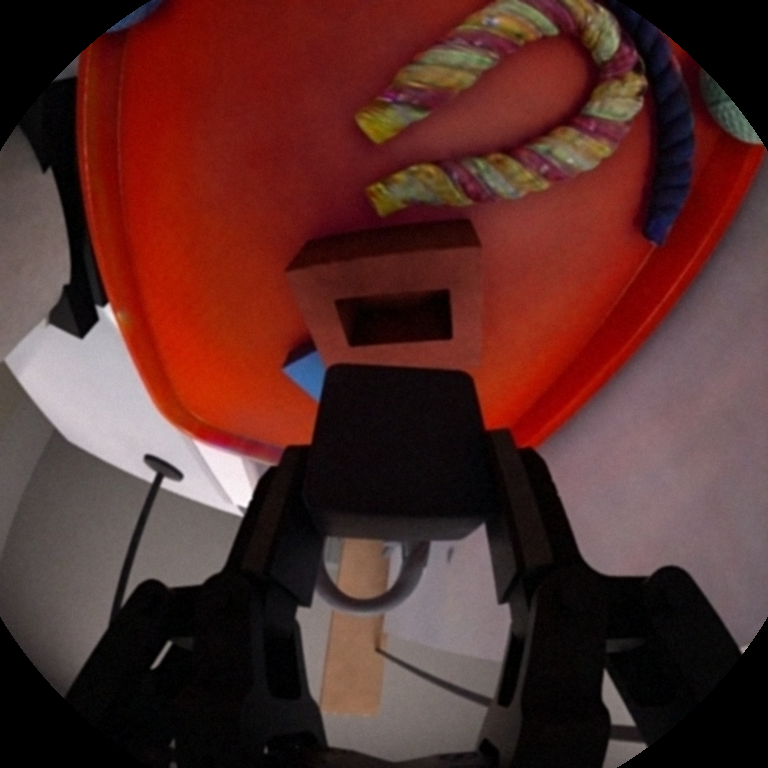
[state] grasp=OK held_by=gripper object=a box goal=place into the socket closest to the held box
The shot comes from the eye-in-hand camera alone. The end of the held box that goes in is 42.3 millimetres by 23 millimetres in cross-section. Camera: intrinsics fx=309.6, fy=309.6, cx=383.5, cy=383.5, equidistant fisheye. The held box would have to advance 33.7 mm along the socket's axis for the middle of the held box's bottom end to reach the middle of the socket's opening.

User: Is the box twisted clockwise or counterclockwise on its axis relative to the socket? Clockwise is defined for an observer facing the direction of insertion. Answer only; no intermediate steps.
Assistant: Clockwise

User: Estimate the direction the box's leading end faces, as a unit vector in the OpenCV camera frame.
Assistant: [0.01, -0.74, 0.68]

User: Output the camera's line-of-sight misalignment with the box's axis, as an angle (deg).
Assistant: 49°

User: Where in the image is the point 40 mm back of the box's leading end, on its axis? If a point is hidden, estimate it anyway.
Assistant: (398, 518)

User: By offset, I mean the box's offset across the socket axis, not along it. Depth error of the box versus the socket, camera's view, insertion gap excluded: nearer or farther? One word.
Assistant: farther

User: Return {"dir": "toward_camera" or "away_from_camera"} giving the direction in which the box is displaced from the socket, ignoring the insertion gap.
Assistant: {"dir": "away_from_camera"}

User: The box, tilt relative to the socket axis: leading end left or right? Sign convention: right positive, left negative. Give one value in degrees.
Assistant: -5

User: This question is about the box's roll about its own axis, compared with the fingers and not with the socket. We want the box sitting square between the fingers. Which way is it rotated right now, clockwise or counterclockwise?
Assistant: Right now it's rotated clockwise, by 14°.

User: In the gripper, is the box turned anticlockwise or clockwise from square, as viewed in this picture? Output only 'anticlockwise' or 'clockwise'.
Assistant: clockwise

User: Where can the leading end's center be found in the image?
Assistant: (397, 390)

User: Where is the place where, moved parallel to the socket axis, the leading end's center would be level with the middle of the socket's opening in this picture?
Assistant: (403, 324)

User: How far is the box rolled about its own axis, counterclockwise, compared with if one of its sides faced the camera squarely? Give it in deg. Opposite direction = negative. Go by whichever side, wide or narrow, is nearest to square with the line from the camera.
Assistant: -7

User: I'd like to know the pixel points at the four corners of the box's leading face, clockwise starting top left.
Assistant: (329, 360), (469, 368), (451, 415), (333, 409)

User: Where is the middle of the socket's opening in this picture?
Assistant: (395, 319)
